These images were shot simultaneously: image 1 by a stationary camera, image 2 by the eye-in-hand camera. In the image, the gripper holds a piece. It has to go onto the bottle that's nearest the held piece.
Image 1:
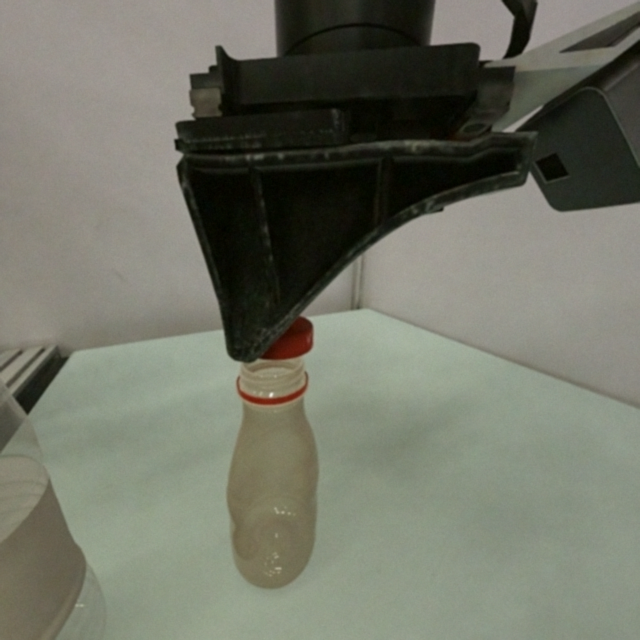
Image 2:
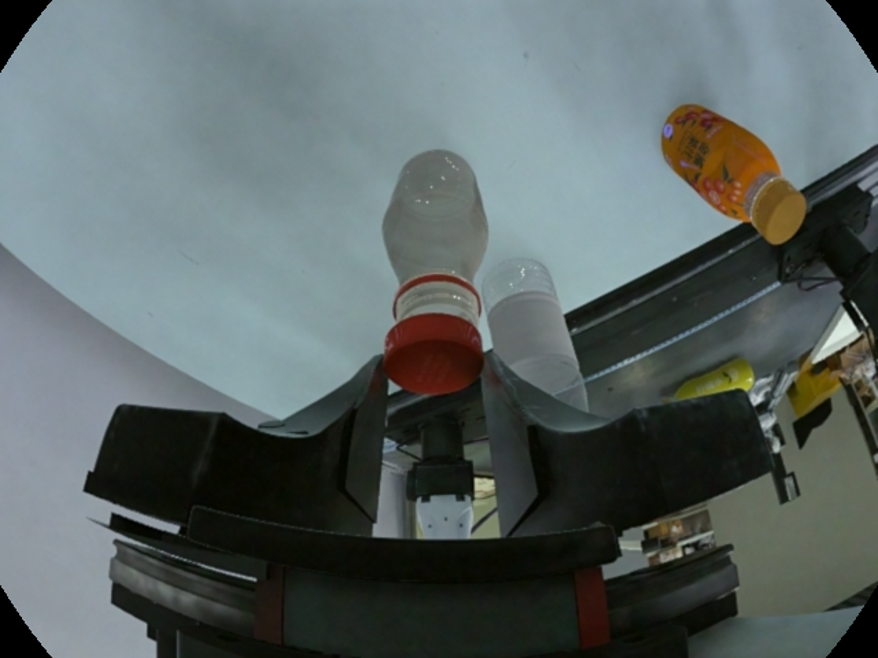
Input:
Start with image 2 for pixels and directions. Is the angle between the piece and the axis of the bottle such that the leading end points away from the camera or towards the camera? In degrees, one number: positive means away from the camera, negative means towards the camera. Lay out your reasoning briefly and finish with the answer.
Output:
If it were straight, the piece would be seen about 53° from end-on
It's seen about 52° from end-on
Its rear end leans 53 - 52 = 1° towards the camera, so its leading end points away from the camera
Answer: 1

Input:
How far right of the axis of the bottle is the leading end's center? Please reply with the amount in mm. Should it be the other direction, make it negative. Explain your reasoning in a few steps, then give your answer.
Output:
Leading end at (433, 346), bottle at (437, 331)
Gap along the axis ≈ 9.6 mm
Pushed straight on, it lands at (432, 328)
Its miss has a component of 4.8 px left
Scale that way ≈ 2.34 px/mm
Offset = 4.8 / 2.34 = 2.1 mm
Answer: -2.1

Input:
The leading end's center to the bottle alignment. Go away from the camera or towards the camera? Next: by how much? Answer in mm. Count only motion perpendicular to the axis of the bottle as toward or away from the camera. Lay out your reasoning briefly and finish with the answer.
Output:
Image 2: leading end at (433, 346), bottle at (437, 331)
Image 1: leading end at (277, 343), bottle at (272, 360)
Let g be the gap along the axis, d the offset away from image 2's camera, and s the offset to the right in image 2
s ≈ -2.1 mm
In image 2 it looks 6.0 mm out along the axis: 0.77 g + 0.64 d + 0.01 s = 6.0
In image 1 it looks 2.7 mm across the axis (right is positive): -0.95 d - 0.3 s = 2.7
Solving: g = 9.6 mm, d = -2.2 mm
Answer: Away, 2.2 mm

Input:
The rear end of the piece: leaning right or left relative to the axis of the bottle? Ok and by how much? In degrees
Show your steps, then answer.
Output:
Leading end at (433, 346)
10 mm back along its center line: (434, 366)
If it were straight, that would be at (433, 366)
The difference has a component of 0.1 px right
At about 2.56 px/mm, that's 0.1 / 2.56 = 0.0 mm
Its rear end leans asin(0.0 / 10) = 0° that way
Answer: 0°

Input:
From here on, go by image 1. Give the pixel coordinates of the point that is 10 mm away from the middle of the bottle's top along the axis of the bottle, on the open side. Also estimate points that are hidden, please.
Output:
(272, 343)

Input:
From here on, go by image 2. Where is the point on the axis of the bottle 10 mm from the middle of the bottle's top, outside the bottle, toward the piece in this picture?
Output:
(438, 350)

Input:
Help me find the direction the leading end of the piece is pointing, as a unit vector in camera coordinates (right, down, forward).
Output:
[-0.03, -0.76, 0.65]

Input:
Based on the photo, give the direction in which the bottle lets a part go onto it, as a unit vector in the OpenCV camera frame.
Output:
[-0.03, -0.77, 0.64]

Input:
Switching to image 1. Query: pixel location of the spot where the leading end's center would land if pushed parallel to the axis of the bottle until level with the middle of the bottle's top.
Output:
(277, 359)
